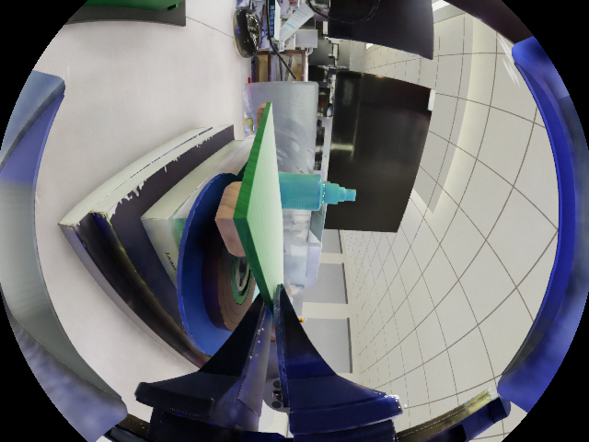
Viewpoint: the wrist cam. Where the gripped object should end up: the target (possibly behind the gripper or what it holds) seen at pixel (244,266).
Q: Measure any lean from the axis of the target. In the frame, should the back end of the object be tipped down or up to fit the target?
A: down
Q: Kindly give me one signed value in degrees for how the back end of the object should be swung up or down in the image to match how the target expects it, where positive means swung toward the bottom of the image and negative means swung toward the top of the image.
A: +7°
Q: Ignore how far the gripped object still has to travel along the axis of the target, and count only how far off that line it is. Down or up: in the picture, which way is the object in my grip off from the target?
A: up
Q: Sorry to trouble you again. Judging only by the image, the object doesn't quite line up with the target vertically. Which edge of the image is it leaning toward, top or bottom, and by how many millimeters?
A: Top, 33.9 mm
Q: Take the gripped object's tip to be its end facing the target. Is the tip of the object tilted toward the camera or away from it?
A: toward
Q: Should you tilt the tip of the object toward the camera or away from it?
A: away
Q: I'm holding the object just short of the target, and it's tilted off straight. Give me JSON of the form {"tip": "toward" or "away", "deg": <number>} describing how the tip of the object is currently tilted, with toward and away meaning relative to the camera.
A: {"tip": "toward", "deg": 2}
